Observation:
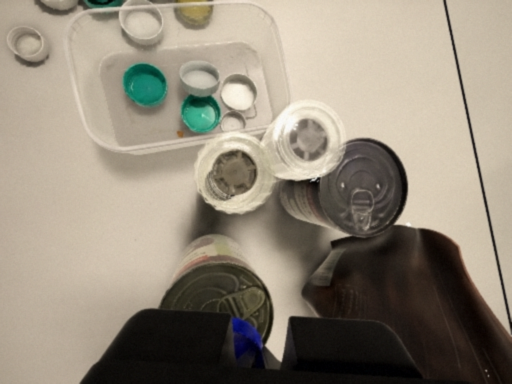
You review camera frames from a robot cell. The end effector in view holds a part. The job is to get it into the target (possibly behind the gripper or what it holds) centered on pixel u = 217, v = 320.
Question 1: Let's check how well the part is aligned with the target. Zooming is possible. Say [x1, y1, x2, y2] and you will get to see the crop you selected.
[150, 164, 370, 384]
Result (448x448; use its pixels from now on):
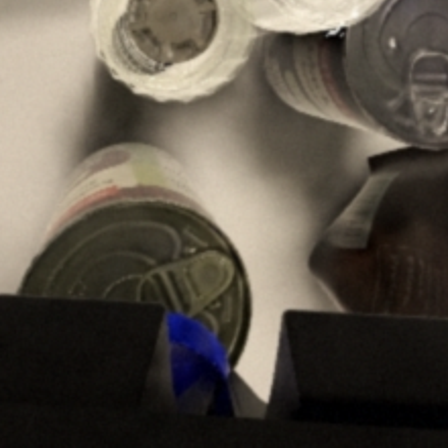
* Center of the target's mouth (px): (137, 318)
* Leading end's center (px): (162, 367)
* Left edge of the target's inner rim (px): (14, 346)
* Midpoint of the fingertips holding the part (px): (220, 384)
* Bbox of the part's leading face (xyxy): [96, 308, 229, 423]
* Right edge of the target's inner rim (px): (249, 294)
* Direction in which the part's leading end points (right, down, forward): [0.03, -0.19, 0.98]
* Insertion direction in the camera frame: [-0.20, 0.01, 0.98]
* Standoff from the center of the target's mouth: 9.9 mm
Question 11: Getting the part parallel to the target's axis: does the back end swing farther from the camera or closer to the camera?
Closer
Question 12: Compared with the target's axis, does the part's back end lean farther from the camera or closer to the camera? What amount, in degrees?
10° farther
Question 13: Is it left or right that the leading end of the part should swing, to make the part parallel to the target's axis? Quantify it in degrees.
14° left
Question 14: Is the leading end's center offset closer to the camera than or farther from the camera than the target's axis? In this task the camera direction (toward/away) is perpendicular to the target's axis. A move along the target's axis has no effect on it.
Farther
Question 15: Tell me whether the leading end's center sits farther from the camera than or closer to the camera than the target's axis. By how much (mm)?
10.5 mm farther
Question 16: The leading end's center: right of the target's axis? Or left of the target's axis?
Right
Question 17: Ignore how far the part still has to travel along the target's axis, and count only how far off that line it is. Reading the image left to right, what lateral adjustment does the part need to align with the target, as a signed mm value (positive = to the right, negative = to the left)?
-5.8 mm
